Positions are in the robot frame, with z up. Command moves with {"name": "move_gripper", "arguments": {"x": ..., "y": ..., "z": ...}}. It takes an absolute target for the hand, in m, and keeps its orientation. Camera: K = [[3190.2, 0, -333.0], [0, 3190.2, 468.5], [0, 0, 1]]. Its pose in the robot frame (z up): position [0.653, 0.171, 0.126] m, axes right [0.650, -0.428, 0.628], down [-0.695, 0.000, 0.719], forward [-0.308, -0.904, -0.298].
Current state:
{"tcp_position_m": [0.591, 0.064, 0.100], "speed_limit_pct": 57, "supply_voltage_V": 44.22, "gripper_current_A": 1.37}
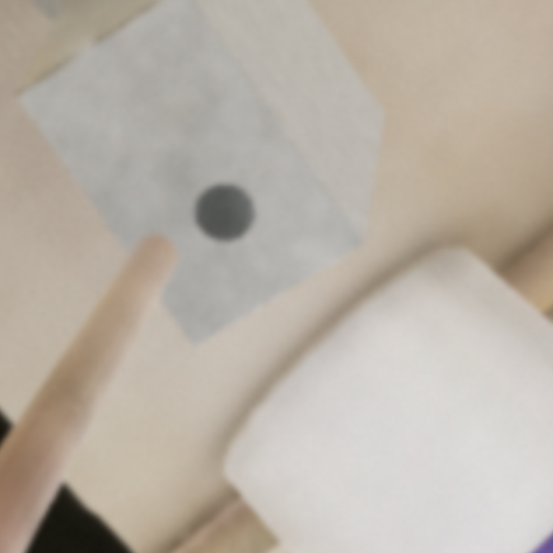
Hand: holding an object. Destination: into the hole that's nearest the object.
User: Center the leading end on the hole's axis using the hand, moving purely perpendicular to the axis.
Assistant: {"name": "move_gripper", "arguments": {"x": 0.596, "y": 0.063, "z": 0.103}}
